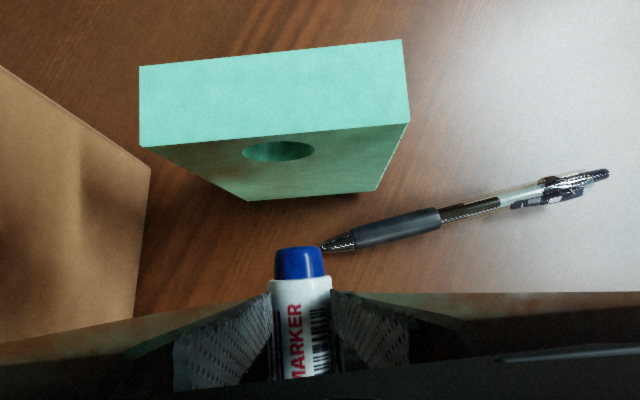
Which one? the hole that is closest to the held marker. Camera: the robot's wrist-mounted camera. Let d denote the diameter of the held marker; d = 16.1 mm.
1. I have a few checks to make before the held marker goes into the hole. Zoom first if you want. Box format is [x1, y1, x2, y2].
[170, 70, 500, 400]
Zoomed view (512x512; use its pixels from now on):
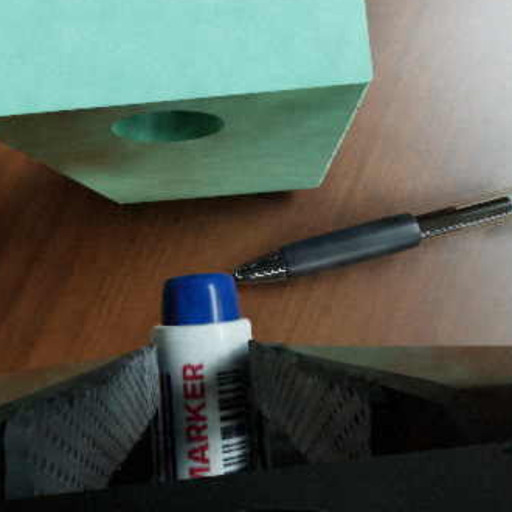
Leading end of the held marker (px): (197, 274)
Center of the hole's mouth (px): (169, 127)
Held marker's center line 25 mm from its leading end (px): (208, 432)
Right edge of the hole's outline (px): (225, 125)
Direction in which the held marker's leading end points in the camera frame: [-0.08, -0.99, 0.15]
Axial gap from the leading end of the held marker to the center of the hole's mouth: 25 mm
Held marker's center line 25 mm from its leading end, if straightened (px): (207, 432)
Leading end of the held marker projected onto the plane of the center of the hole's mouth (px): (188, 130)
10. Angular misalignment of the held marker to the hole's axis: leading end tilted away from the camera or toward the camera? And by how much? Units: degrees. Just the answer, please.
Away, 1 degree
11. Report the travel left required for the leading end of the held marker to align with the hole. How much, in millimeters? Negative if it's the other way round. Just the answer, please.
+3
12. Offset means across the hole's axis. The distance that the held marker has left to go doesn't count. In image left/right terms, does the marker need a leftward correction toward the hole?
Yes
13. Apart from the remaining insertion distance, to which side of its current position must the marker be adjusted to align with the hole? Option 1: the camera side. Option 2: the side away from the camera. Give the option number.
1
